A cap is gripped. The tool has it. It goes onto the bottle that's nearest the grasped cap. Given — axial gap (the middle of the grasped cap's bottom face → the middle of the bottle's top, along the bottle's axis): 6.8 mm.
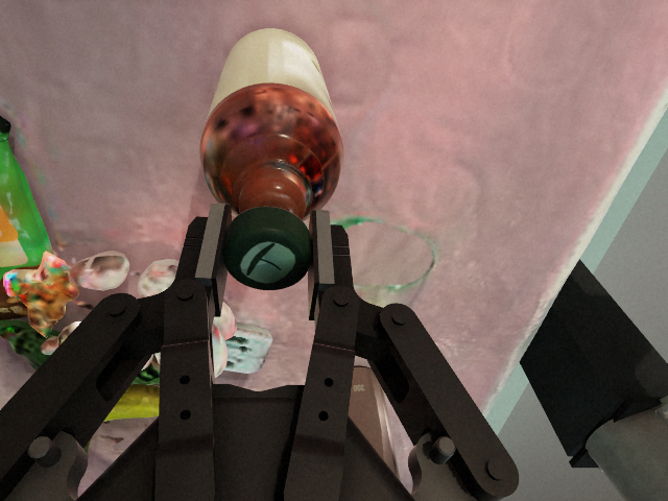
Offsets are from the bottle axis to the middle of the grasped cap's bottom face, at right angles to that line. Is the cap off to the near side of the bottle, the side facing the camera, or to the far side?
far

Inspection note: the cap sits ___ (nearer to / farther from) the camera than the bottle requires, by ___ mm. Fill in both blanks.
Farther from, 5.1 mm

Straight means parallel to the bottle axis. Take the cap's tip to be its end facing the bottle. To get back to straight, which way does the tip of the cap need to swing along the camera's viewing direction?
Away from the camera

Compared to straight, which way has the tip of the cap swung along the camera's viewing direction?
Toward the camera

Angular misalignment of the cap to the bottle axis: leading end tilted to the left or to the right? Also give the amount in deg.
1° right
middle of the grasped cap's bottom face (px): [269, 236]
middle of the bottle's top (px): [272, 215]
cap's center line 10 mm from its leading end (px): [268, 253]
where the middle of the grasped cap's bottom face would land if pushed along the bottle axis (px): [270, 226]
